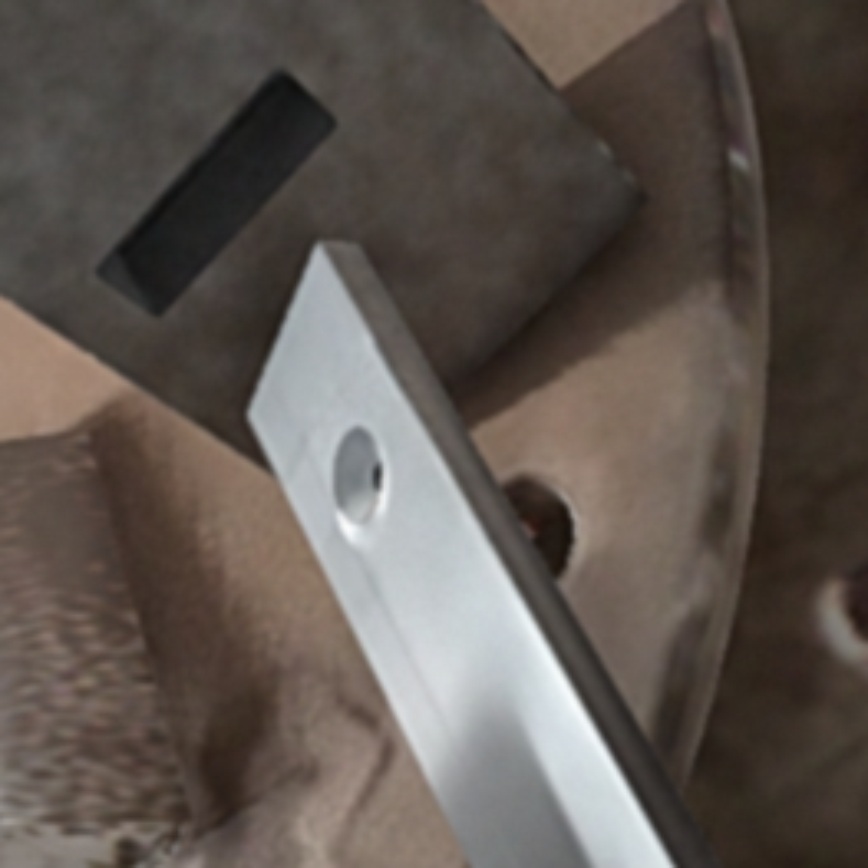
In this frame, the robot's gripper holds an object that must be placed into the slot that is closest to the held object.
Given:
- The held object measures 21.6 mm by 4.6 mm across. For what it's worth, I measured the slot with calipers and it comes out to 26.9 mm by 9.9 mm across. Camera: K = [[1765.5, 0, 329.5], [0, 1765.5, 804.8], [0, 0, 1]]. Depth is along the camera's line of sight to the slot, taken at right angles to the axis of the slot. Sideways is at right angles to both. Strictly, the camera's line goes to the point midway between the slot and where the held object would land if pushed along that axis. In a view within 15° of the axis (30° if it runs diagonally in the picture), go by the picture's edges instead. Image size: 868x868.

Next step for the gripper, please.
Swing the object's rear end 4° right and 3° closer to the camera, pivoting on its leading end. Turn it 30° clockwise, as seen from its rear end. Move the object 9.1 mm closer to the camera. Then push it straight in.

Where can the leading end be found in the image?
(299, 330)

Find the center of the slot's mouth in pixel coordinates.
(215, 197)

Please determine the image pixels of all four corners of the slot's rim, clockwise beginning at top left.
(279, 63), (341, 122), (157, 320), (91, 272)

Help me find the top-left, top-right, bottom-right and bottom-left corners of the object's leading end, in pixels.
(317, 236), (359, 241), (283, 415), (244, 413)

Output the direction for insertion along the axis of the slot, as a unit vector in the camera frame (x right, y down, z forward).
[-0.40, -0.73, 0.56]

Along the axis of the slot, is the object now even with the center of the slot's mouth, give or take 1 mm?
no

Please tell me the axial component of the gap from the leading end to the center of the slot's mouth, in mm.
12.4 mm

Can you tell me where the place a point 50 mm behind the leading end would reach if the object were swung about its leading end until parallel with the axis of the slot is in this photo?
(531, 676)

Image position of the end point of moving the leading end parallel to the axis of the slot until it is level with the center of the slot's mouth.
(253, 261)
